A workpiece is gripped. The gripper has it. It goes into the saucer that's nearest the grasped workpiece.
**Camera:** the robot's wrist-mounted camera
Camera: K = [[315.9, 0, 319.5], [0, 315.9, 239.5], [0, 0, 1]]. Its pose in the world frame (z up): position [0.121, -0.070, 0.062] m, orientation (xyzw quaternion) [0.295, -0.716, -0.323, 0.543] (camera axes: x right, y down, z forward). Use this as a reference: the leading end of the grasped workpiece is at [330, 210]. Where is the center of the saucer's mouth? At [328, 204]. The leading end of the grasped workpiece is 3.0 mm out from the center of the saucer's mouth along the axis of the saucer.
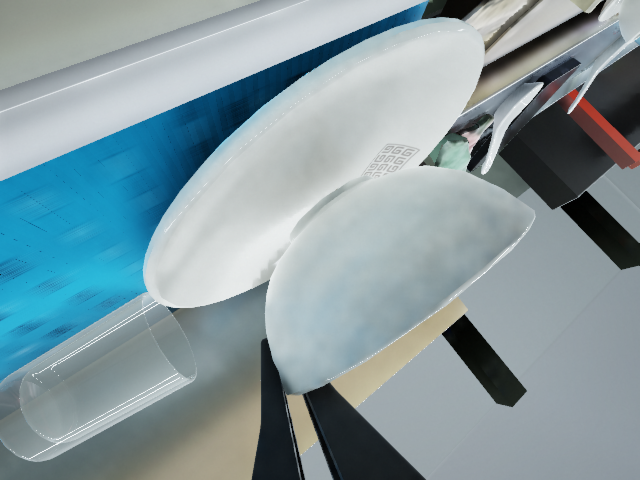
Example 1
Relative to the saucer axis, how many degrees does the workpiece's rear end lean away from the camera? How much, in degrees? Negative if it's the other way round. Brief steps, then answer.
If it were straight, the workpiece would be seen about 75° from end-on
It's seen about 76° from end-on
Its rear end leans 76 - 75 = 1° away from the camera, so its leading end points towards the camera
Answer: +1
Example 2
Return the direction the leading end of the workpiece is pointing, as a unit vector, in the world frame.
[0.01, 0.00, -1.00]
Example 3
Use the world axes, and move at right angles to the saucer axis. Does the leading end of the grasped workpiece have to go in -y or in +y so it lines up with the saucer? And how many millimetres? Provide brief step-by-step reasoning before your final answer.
Move right ≈ 0.8 mm, along [-0.06, -1.00, 0.00]
Move away from the camera ≈ 1.4 mm, along [-1.00, 0.06, 0.00]
y: 0.8 × -1.0 + 1.4 × 0.06 = -0.7 mm
Answer: 0.7 mm -y
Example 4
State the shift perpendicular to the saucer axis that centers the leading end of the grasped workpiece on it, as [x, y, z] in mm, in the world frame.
[-1.4, -0.7, 0.0]
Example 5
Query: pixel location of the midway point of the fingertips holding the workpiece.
[277, 337]
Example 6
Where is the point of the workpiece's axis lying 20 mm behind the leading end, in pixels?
[358, 245]
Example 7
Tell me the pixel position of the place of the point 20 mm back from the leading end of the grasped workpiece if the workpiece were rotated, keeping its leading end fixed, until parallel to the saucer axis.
[358, 245]
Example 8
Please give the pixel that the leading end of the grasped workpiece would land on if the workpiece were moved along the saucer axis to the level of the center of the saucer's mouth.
[326, 204]
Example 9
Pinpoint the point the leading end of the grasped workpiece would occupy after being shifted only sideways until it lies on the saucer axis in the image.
[332, 209]
